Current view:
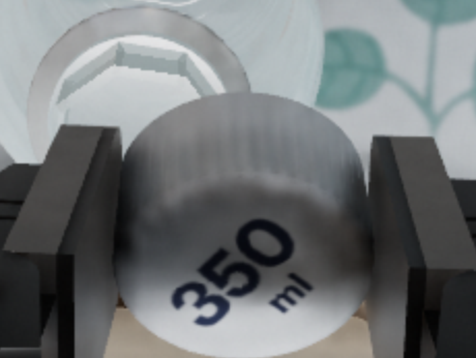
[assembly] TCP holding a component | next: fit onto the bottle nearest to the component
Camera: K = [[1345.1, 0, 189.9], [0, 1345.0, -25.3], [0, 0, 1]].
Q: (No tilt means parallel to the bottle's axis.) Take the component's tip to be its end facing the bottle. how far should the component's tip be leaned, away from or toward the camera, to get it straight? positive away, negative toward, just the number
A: +21.4°
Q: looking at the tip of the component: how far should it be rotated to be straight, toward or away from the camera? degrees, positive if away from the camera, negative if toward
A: +21.4°
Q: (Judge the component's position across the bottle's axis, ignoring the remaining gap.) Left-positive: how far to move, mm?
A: 13 mm
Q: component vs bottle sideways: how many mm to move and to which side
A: 13 mm, left
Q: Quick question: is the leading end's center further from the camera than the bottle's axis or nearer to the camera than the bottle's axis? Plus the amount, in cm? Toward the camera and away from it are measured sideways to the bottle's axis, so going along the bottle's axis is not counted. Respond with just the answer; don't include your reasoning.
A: 0.2 cm nearer
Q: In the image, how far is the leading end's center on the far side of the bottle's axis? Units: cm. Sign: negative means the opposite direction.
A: -0.2
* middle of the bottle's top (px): x=136, y=152
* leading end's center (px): x=240, y=186
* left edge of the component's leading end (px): x=117, y=184
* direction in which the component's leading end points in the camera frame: [0.00, -0.56, 0.83]
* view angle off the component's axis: 43.2 deg
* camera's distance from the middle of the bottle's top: 17.8 cm
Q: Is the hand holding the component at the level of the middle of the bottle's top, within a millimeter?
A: no
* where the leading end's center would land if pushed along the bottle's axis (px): x=237, y=143
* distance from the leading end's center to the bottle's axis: 1.3 cm
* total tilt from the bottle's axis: 21.4 deg
